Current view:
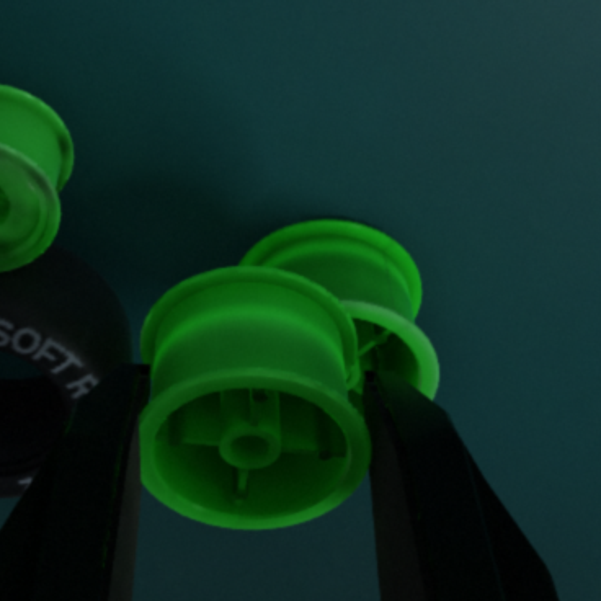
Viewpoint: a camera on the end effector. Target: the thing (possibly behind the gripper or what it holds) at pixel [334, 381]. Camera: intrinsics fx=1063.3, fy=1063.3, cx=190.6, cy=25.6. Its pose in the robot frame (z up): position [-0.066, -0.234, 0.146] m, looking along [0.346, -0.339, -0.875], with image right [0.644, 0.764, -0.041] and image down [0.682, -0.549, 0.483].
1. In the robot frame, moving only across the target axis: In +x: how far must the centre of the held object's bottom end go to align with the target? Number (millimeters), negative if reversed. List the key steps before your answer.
Move right ≈ 13.4 mm, along [0.58, 0.82, 0.00]
Move away from the camera ≈ 11.0 mm, along [0.82, -0.58, 0.00]
x: 13.4 × 0.58 + 11.0 × 0.82 = 16.8 mm
Answer: 16.8
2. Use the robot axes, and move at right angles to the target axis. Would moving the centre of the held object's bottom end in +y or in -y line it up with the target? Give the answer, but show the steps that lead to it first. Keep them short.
Move right ≈ 13.4 mm, along [0.58, 0.82, 0.00]
Move away from the camera ≈ 11.0 mm, along [0.82, -0.58, 0.00]
y: 13.4 × 0.82 + 11.0 × -0.58 = 4.6 mm
Answer: +y
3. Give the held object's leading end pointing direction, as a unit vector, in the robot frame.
[-0.03, 0.01, -1.00]
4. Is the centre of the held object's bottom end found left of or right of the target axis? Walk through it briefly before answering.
Leading end at (248,344), target at (334,381)
Gap along the axis ≈ 2.2 mm
Pushed straight on, it lands at (248,334)
Its miss has a component of 83.5 px left
Scale that way ≈ 6.25 px/mm
Offset = 83.5 / 6.25 = 13.4 mm
Answer: left
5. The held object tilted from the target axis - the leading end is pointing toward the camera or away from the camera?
toward
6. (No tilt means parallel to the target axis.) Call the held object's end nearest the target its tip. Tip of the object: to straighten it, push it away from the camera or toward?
Away
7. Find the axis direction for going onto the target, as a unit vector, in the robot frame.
[0.00, 0.00, -1.00]
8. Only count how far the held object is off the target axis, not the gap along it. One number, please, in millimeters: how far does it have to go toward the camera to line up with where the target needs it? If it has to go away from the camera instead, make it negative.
-11.0 mm
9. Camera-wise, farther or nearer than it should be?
Nearer
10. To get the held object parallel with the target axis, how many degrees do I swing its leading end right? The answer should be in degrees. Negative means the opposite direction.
0
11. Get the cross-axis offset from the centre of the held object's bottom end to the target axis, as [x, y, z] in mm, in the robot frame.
[16.7, 4.6, 0.0]
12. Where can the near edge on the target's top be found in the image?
(331,302)
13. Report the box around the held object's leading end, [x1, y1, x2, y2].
[140, 264, 356, 416]
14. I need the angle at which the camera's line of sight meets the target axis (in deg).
47
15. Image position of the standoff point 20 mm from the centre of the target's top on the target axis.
(344,487)
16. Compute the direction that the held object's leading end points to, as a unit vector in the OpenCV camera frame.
[0.03, -0.51, 0.86]
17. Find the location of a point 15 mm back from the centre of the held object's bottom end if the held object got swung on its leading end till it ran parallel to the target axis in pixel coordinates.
(248,421)
